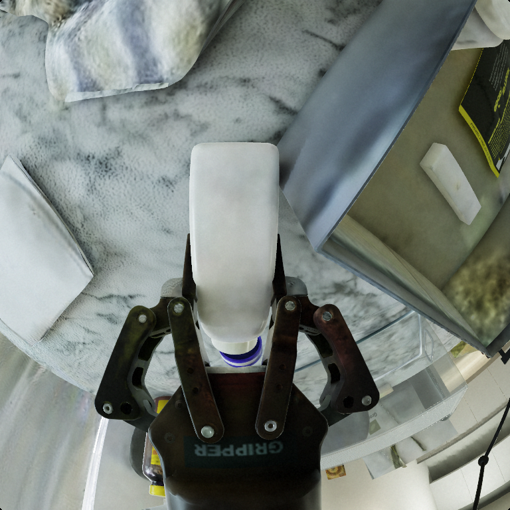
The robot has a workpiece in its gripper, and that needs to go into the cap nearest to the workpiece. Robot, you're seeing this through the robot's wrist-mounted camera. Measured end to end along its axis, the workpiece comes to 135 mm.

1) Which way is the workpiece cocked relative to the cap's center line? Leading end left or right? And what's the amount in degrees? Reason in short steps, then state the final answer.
Leading end at (234, 338)
50 mm back along its center line: (233, 281)
If it were straight, that would be at (220, 291)
The difference has a component of 15.5 px right
At about 1.59 px/mm, that's 15.5 / 1.59 = 9.7 mm
Its tail end leans asin(9.7 / 50) = 11° that way, so its leading end points left
Answer: left, 11 degrees

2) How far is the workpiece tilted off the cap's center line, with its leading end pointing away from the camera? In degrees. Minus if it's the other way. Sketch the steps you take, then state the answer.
Leading end at (234, 338)
50 mm back along its center line: (233, 281)
If it were straight, that would be at (220, 291)
The difference has a component of 8.7 px away from the camera
At about 1.07 px/mm, that's 8.7 / 1.07 = 8.1 mm
Its tail end leans asin(8.1 / 50) = 9° that way, so its leading end points toward the camera
Answer: -9

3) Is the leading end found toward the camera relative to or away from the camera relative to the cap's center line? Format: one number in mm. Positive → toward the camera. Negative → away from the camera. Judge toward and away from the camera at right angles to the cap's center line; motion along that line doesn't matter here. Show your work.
Leading end at (234, 338), cap at (239, 342)
Gap along the axis ≈ 31.0 mm
Pushed straight in, it lands at (240, 358)
Its miss has a component of 15.1 px toward the camera
Scale that way ≈ 0.95 px/mm
Offset = 15.1 / 0.95 = 15.9 mm
Answer: +15.9
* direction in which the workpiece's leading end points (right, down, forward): [-0.04, 0.91, 0.41]
